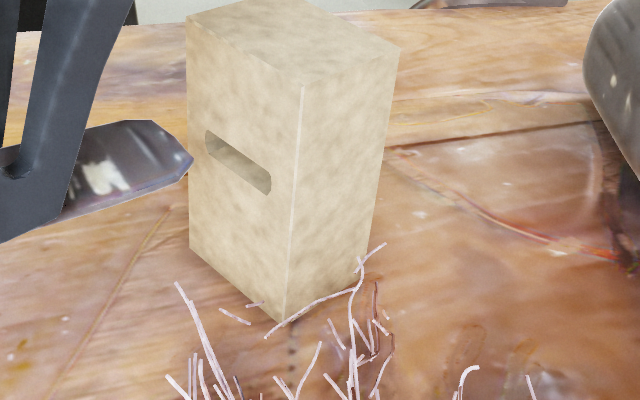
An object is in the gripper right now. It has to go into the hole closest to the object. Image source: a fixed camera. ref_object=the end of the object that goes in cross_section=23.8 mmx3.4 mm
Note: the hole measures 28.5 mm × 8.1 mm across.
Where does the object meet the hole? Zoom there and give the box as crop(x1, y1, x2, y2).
crop(0, 0, 280, 280)
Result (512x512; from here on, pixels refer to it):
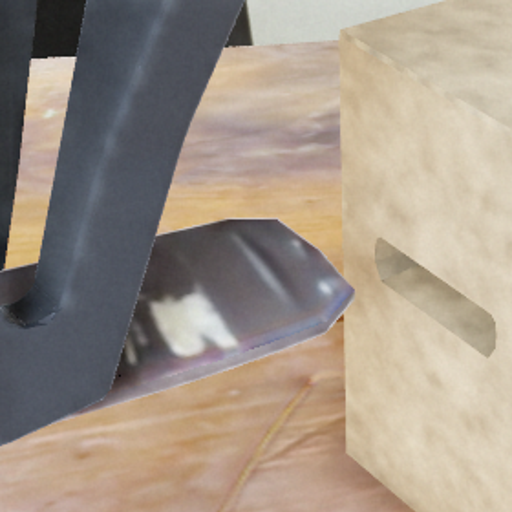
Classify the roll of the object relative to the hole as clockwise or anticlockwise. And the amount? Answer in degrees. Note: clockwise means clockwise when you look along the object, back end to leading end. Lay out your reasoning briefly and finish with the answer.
Across its leading end, its midline runs from (297, 230) to (359, 299)
Matched to the hole, that would run from (295, 240) to (361, 289)
So it's rolled about 13° clockwise
=> Clockwise, 13°
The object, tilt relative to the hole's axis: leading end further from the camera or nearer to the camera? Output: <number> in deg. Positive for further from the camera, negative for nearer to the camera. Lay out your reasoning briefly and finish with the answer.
If it were straight, the object would be seen about 61° from end-on
It's seen about 57° from end-on
Its back end leans 61 - 57 = 4° nearer to the camera, so its leading end points further from the camera
=> 4
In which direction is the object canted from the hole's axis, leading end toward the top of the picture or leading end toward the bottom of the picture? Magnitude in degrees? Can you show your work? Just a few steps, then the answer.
Leading end at (327, 264)
20 mm back along its center line: (198, 301)
If it were straight, that would be at (199, 315)
The difference has a component of 13.3 px toward the top of the picture
At about 7.93 px/mm, that's 13.3 / 7.93 = 1.7 mm
Its back end leans asin(1.7 / 20) = 5° that way, so its leading end points toward the bottom of the picture
=> Down, 5°
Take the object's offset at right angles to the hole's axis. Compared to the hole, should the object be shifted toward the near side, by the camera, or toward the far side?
Toward the far side, 8.1 mm.
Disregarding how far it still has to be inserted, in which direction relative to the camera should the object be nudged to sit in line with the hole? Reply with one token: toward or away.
away
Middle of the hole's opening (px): (433, 296)
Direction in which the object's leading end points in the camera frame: [0.70, -0.28, 0.66]
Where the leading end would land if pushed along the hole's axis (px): (434, 222)
